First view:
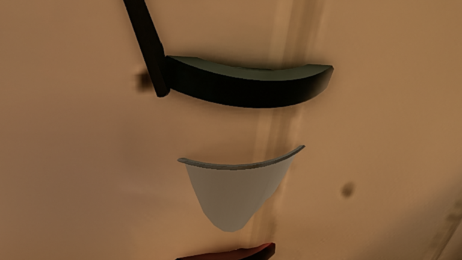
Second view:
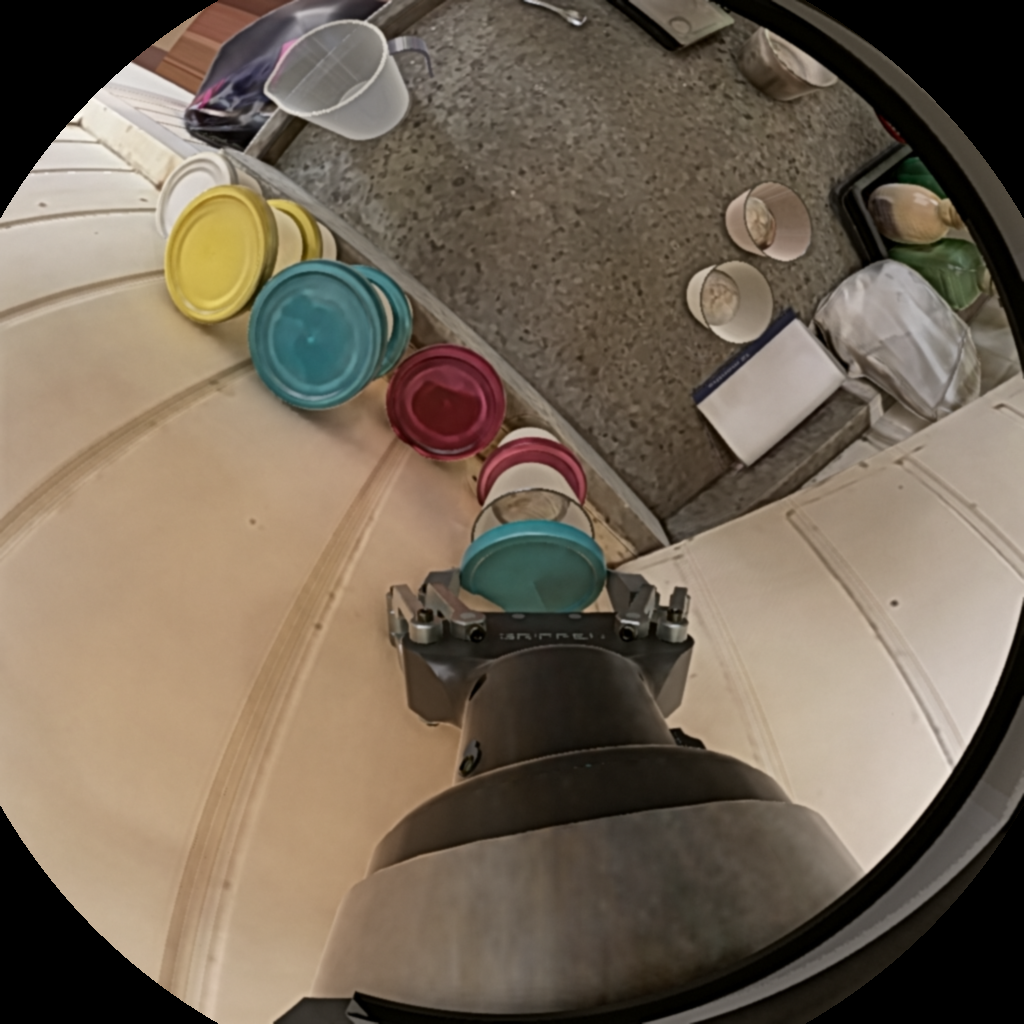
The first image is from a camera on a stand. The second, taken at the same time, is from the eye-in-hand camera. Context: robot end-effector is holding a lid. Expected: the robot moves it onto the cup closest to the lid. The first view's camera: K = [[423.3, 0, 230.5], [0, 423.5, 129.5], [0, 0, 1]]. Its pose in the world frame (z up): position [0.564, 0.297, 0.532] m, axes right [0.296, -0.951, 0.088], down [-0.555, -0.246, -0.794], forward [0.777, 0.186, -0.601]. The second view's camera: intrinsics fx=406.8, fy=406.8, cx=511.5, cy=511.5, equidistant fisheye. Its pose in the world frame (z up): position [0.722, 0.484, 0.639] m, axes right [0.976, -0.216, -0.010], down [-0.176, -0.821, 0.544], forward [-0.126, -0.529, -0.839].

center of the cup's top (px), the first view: [222, 101]
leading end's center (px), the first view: [225, 34]
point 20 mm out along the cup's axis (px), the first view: [226, 56]
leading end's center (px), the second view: [532, 573]
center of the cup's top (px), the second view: [533, 543]
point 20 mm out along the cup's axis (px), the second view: [534, 564]
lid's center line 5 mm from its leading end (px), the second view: [533, 580]
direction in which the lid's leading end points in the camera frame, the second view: [0.00, -0.67, 0.75]
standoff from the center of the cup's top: 28.8 mm
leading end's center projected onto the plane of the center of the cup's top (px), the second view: [531, 542]
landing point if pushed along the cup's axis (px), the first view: [219, 102]

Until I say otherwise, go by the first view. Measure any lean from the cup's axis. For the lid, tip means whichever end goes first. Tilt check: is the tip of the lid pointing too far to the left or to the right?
left

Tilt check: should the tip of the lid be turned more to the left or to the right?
right

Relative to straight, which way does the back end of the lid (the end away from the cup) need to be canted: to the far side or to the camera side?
Far side

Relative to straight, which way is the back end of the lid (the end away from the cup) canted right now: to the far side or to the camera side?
Camera side

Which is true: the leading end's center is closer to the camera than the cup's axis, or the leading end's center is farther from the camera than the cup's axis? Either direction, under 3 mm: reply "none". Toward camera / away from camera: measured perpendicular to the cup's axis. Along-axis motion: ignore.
none

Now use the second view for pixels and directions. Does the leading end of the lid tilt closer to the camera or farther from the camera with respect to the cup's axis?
closer

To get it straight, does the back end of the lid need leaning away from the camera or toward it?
Toward the camera
